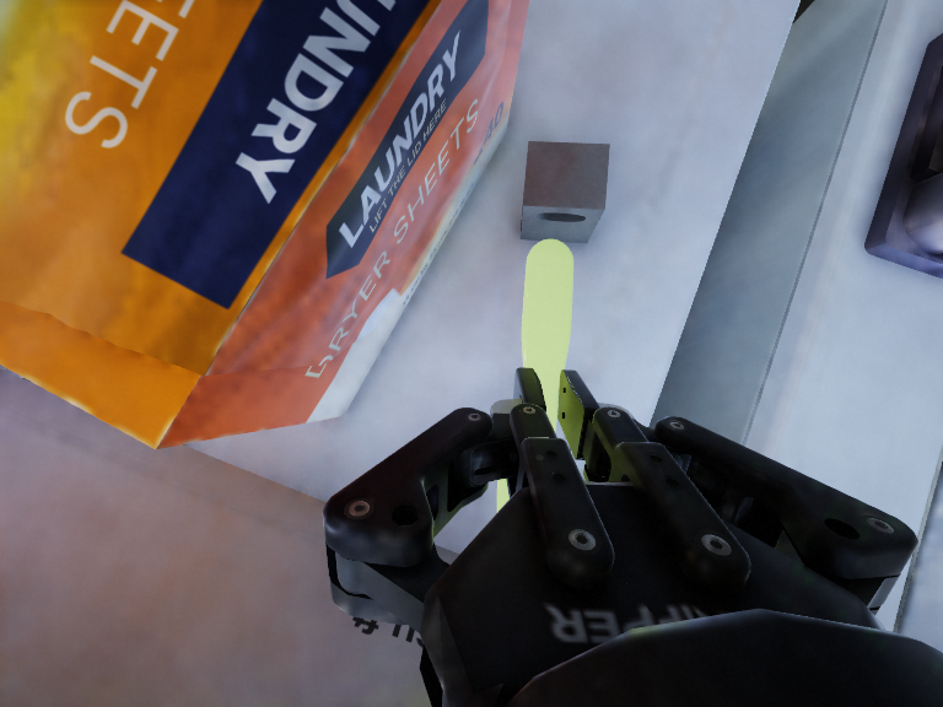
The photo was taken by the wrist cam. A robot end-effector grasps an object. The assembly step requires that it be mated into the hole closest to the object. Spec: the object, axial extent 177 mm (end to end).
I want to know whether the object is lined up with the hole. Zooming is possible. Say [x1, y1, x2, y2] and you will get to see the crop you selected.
[440, 200, 660, 420]
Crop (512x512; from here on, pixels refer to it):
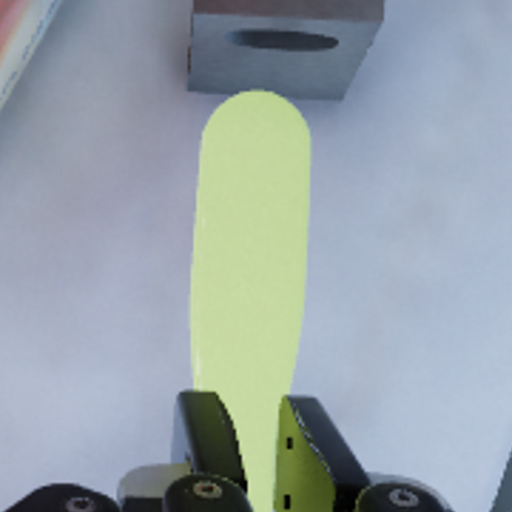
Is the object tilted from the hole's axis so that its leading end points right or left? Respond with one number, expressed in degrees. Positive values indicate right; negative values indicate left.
0
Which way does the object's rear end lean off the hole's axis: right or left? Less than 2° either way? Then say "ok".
ok
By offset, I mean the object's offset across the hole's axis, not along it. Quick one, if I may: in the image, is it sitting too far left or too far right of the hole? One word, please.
left
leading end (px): [259, 91]
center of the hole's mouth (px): [280, 40]
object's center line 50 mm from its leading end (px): [240, 338]
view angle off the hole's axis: 64°
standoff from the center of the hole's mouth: 11.7 mm
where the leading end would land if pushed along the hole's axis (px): [264, 36]
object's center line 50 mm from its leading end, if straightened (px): [238, 338]
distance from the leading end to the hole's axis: 3.7 mm
